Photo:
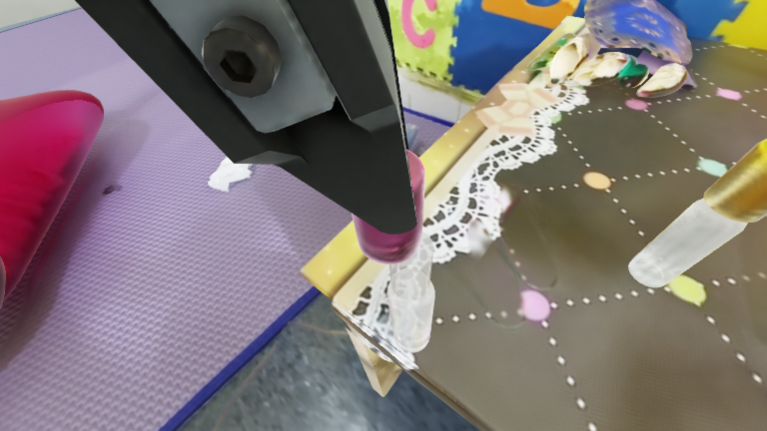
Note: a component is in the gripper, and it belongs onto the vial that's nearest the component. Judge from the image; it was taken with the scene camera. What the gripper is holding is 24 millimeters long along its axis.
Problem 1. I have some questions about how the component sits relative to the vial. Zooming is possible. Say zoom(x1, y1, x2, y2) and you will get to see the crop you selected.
zoom(320, 150, 450, 280)
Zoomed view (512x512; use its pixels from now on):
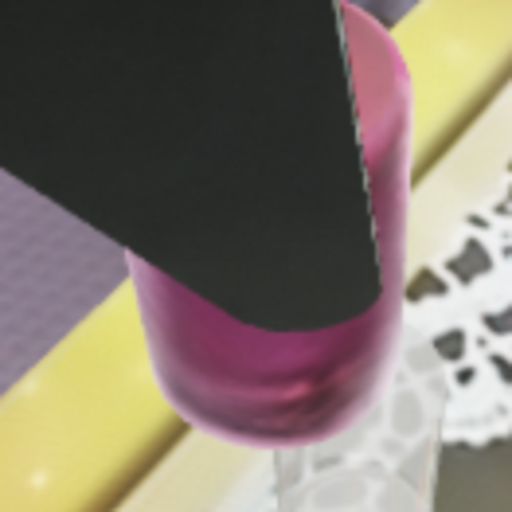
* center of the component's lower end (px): x=274, y=341
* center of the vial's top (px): x=356, y=381
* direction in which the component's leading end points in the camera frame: [0.06, 0.65, 0.76]
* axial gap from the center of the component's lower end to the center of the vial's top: 4 mm
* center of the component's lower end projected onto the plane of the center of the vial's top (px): x=277, y=378
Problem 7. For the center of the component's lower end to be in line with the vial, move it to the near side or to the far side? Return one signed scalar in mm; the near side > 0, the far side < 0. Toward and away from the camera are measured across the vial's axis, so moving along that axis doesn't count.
0
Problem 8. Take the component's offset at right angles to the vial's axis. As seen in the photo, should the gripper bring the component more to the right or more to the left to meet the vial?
It should bring it more to the right.
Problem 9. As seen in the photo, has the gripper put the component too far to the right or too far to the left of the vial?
It has put it too far to the left.
